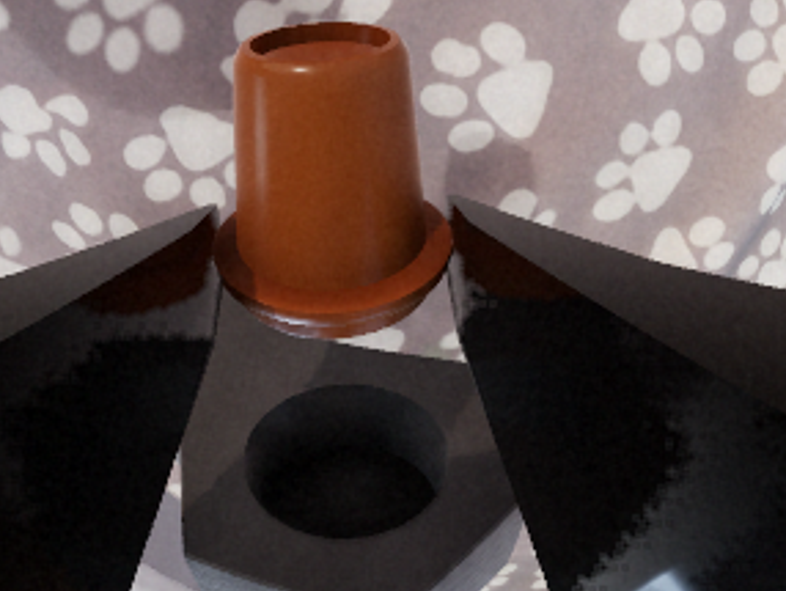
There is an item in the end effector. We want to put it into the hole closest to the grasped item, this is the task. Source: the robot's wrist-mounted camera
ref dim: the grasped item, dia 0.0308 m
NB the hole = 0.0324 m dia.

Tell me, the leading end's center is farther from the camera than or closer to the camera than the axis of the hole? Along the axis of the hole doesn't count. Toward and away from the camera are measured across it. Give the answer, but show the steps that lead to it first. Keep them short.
Leading end at (334, 275), hole at (345, 454)
Gap along the axis ≈ 34.4 mm
Pushed straight in, it lands at (342, 431)
Its miss has a component of 23.4 px farther from the camera
Scale that way ≈ 4.63 px/mm
Offset = 23.4 / 4.63 = 5.1 mm
Answer: farther
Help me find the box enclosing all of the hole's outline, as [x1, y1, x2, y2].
[243, 384, 448, 539]
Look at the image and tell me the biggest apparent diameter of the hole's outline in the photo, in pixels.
206 px
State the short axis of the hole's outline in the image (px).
154 px
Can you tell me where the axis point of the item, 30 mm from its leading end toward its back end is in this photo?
(321, 60)
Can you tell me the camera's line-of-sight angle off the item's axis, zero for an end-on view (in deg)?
53 deg
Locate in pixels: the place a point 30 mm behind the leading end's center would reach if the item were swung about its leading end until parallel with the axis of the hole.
(323, 61)
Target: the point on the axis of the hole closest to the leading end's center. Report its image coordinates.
(338, 299)
